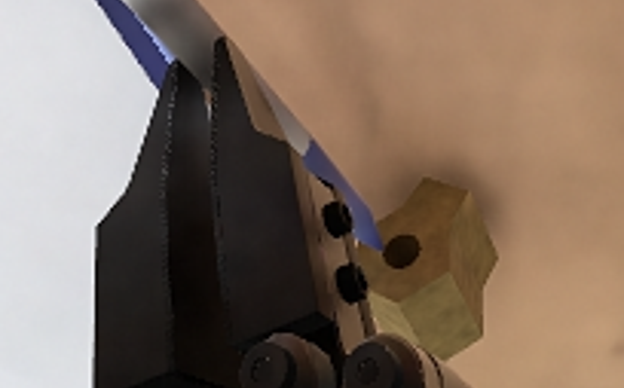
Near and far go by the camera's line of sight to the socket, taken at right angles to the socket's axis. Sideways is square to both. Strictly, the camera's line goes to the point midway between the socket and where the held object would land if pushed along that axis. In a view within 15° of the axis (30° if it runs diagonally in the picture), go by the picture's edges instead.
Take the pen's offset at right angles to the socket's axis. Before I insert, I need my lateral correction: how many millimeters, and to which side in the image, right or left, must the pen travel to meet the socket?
4.2 mm, right
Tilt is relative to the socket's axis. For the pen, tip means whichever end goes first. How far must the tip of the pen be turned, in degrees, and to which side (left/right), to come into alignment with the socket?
7 degrees, left
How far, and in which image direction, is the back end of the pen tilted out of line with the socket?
7° to the left
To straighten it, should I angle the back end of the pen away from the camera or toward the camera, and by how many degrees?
Away from the camera, 4 degrees
